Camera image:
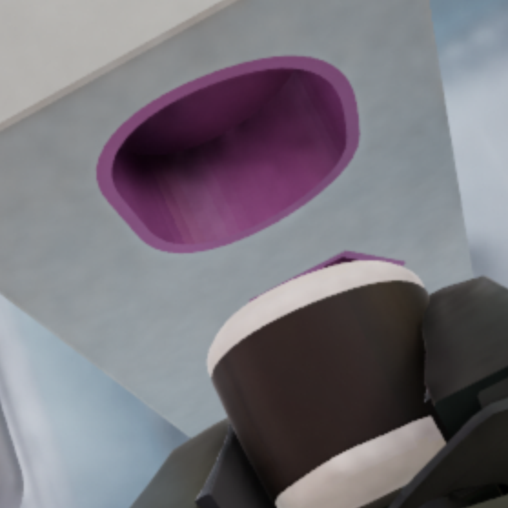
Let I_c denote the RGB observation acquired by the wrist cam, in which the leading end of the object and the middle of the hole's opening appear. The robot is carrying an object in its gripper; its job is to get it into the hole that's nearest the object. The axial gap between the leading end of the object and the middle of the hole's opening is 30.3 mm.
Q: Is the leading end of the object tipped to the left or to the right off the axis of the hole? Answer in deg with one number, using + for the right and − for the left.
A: +0.4

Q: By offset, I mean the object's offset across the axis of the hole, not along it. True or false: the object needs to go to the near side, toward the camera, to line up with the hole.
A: False

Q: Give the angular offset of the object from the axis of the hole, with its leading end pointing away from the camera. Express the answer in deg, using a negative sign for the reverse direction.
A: -1.1

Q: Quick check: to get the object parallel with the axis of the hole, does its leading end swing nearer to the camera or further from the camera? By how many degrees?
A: further, 1.1°

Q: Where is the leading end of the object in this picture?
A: (304, 313)

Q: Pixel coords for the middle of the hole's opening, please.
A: (232, 162)

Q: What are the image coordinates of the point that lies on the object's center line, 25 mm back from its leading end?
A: (372, 457)

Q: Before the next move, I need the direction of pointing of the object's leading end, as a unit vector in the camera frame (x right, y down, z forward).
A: [-0.39, -0.87, 0.29]

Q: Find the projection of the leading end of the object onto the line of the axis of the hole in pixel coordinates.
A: (307, 317)

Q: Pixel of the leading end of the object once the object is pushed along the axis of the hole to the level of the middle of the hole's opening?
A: (229, 156)
